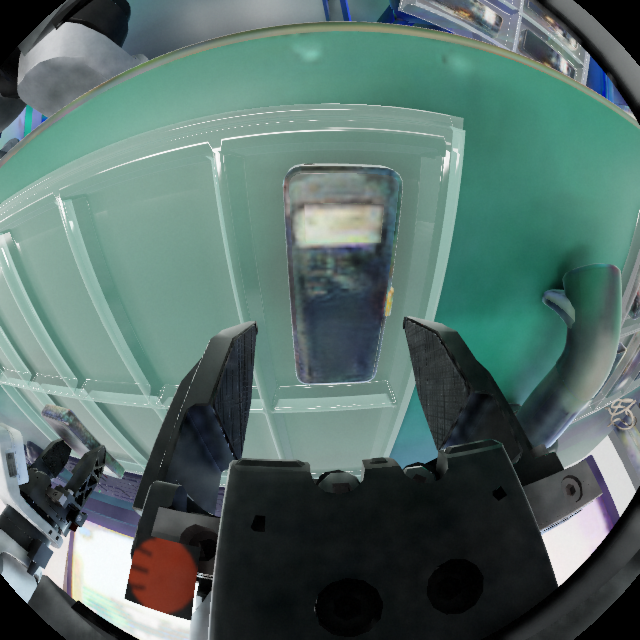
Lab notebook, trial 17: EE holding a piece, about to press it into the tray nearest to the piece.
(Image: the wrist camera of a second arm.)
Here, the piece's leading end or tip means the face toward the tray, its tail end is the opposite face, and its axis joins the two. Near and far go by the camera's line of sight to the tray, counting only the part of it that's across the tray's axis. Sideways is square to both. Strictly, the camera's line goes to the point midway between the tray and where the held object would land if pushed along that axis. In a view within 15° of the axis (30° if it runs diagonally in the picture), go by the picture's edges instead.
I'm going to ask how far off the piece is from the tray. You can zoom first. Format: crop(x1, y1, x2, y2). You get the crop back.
crop(0, 310, 190, 500)
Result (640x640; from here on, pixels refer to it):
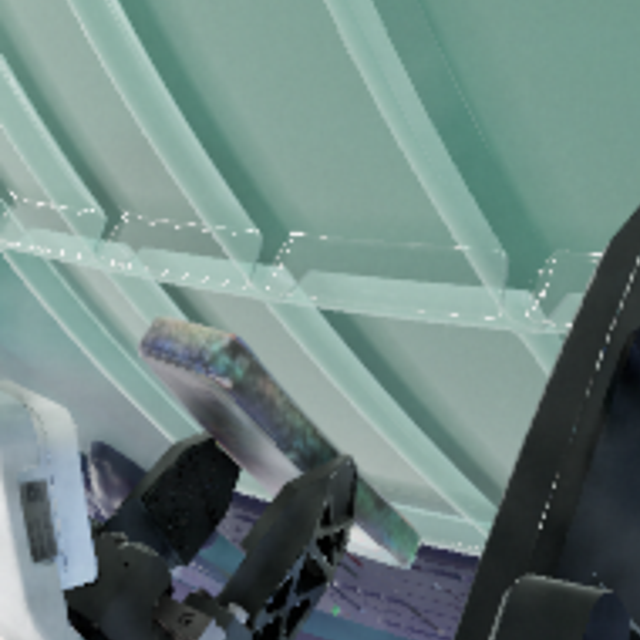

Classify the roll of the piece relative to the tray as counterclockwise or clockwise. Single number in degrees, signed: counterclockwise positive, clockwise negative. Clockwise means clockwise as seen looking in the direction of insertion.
-2.1

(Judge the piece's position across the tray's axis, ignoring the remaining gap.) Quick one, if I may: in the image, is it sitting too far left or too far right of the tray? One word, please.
left

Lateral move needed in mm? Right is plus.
4 mm

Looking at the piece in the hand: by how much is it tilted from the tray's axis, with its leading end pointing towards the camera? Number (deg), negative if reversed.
-0.2

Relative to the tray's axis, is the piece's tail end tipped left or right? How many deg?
1.4 degrees left

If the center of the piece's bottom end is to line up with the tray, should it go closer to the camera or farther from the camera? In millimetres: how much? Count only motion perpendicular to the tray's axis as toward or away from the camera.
Unclear from this view: somewhere between 1 mm farther and 18 mm farther. I'd look again from closer, or from another side.
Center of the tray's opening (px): [309, 434]
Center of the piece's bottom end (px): [294, 436]
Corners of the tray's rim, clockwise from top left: [108, 271], [262, 300], [506, 555], [345, 518]
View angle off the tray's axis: 72.7 degrees
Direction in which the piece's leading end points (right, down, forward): [-0.02, -0.58, 0.81]
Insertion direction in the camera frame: [-0.04, -0.60, 0.80]
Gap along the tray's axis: 7 mm
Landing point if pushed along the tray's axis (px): [302, 418]
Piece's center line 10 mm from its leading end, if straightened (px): [283, 462]
